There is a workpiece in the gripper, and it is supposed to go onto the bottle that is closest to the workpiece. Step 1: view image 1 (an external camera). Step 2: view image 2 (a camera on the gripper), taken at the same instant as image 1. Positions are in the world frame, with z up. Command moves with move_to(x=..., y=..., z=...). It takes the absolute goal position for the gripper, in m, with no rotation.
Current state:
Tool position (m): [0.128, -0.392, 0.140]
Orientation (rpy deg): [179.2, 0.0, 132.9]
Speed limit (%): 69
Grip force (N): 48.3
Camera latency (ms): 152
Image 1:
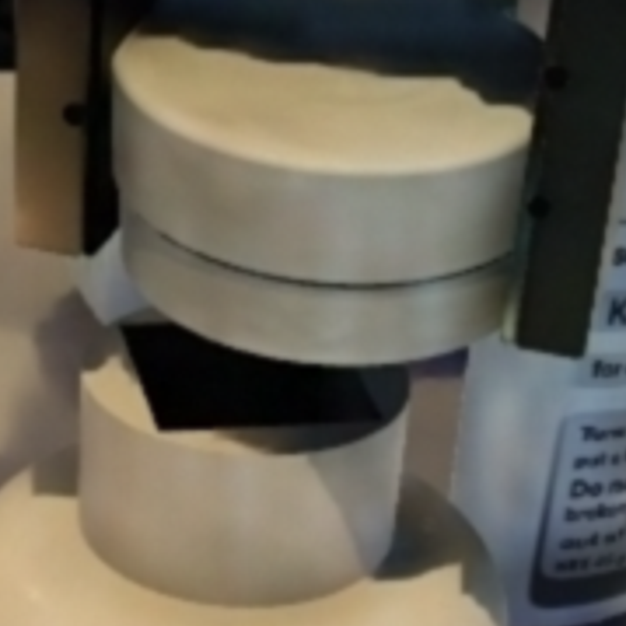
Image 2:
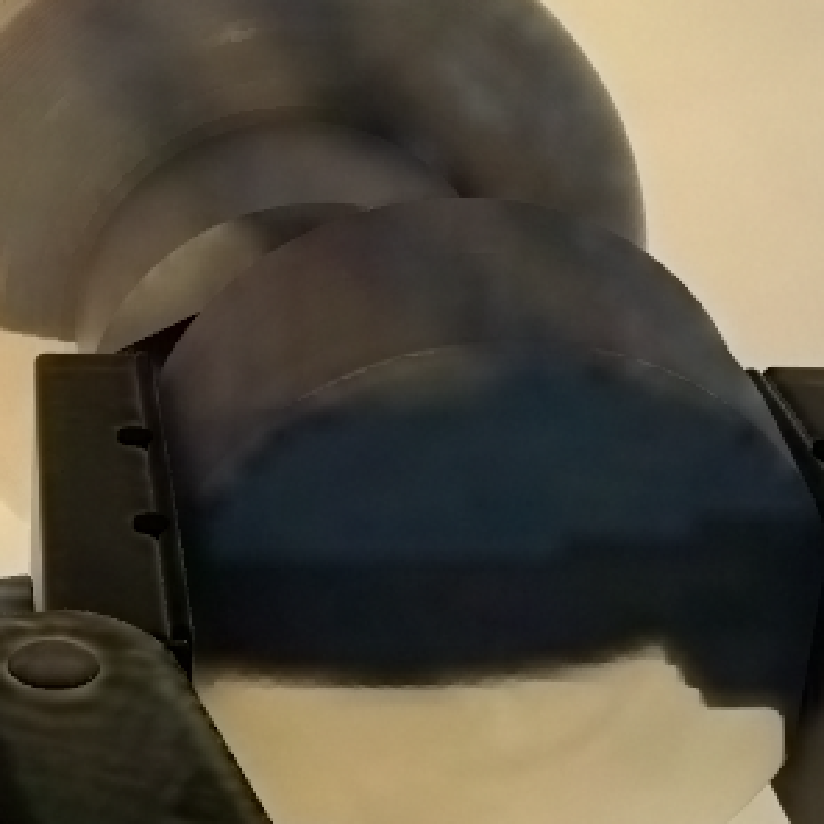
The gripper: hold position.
move_to(x=0.128, y=-0.392, z=0.140)
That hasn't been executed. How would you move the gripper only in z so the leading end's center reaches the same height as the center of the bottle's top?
move_to(x=0.128, y=-0.392, z=0.127)
